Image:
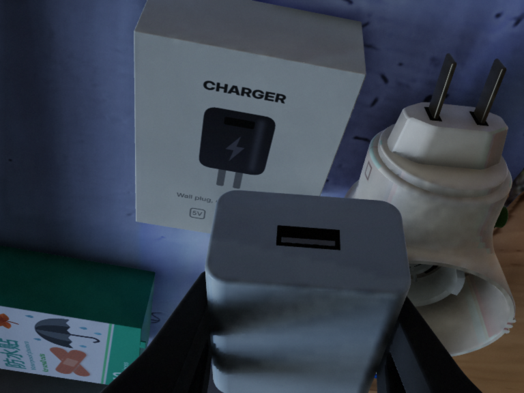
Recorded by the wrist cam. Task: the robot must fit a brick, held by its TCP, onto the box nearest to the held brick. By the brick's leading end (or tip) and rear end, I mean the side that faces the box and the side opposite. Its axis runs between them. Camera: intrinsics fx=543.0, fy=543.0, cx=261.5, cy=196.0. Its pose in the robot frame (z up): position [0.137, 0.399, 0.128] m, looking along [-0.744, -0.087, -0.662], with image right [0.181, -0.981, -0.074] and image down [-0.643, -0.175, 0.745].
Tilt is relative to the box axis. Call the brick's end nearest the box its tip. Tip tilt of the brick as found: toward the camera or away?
As found, the tip is tilted 2.6° away from the camera.
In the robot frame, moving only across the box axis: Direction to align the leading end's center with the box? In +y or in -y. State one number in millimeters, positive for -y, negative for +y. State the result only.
-20.1
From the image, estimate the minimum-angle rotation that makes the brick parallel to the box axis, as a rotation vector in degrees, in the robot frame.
[0, -3, 0]
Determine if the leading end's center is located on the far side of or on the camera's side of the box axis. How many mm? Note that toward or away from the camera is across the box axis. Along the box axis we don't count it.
far side, 0.6 mm
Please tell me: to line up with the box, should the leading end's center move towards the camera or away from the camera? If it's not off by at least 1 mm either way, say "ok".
ok
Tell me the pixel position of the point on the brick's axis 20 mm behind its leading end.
(297, 333)
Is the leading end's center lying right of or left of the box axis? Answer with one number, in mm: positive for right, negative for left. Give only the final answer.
+20.2
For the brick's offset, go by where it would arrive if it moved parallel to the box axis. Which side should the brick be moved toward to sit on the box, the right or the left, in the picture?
left
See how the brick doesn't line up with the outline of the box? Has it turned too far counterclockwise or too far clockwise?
counterclockwise
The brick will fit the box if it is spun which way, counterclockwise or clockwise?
clockwise
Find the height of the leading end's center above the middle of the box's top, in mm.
32.3 mm
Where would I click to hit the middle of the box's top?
(232, 160)
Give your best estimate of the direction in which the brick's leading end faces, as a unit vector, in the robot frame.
[-0.04, -0.01, -1.00]
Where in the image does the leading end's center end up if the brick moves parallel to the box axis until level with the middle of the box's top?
(303, 168)
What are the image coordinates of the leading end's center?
(300, 261)
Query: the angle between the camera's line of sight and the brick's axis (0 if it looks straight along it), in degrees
52.4°
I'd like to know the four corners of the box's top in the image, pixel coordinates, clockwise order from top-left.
(132, 29), (368, 74), (300, 249), (134, 222)
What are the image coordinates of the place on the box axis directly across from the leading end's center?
(218, 252)
